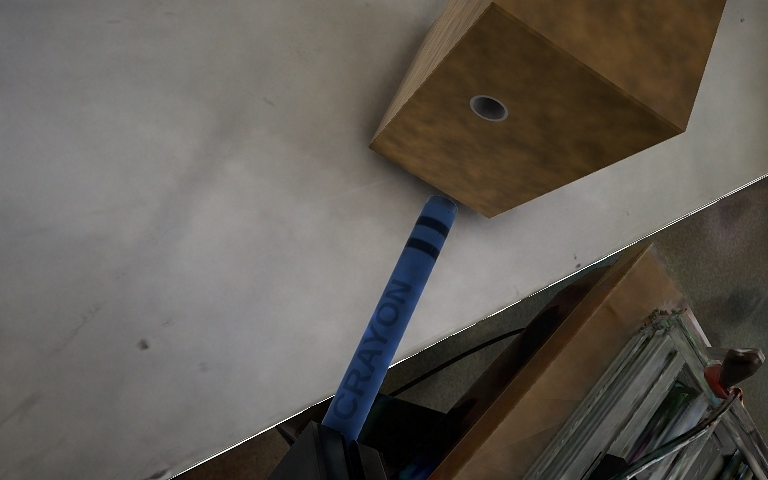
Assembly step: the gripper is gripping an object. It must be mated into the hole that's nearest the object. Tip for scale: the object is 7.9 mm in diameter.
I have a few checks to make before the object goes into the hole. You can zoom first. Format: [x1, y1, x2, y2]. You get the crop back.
[260, 20, 610, 370]
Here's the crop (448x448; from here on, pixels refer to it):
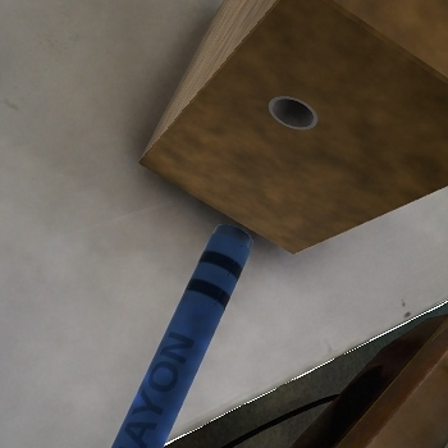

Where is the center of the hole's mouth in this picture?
(292, 113)

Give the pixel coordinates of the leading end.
(235, 233)

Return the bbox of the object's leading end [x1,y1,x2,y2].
[216, 222, 254, 244]

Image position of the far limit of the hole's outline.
(287, 124)

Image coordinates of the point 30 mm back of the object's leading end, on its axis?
(167, 380)

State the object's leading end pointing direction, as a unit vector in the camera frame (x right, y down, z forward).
[0.42, -0.86, 0.30]

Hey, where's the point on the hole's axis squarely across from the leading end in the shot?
(233, 244)

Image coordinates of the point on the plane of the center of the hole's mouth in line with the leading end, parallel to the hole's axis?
(296, 98)

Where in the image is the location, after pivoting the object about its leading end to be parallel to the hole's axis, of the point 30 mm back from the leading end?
(168, 381)

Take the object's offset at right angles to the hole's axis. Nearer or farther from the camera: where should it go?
farther

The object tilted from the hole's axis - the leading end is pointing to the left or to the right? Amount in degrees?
0°

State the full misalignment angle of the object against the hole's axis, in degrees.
0°
